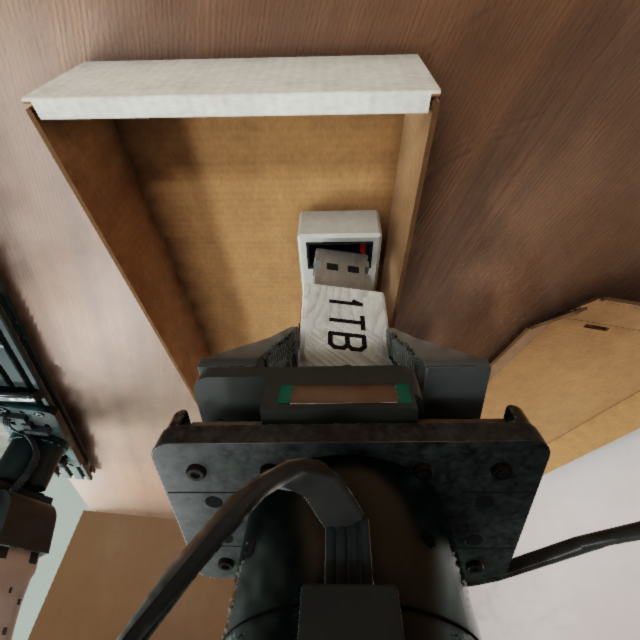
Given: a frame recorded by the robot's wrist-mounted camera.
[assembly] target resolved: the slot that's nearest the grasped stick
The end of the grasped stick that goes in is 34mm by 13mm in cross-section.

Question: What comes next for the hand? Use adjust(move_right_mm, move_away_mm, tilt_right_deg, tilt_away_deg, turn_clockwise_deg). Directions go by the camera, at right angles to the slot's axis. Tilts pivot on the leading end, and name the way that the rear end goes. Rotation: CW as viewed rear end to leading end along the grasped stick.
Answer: adjust(-0.6, -0.1, 0, 0, -10)
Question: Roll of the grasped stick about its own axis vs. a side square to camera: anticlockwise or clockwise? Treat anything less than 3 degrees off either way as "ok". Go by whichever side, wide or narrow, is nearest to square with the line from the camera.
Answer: clockwise
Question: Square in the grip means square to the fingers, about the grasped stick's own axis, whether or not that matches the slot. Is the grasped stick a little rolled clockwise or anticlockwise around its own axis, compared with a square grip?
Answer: clockwise
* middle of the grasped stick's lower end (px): [340, 257]
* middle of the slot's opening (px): [339, 255]
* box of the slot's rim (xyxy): [309, 243, 370, 266]
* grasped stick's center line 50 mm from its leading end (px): [341, 313]
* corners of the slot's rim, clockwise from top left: [309, 244], [370, 243], [368, 265], [310, 266]
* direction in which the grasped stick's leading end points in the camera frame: [0.02, -0.75, 0.66]
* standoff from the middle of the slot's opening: 2.2 mm
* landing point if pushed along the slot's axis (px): [340, 255]
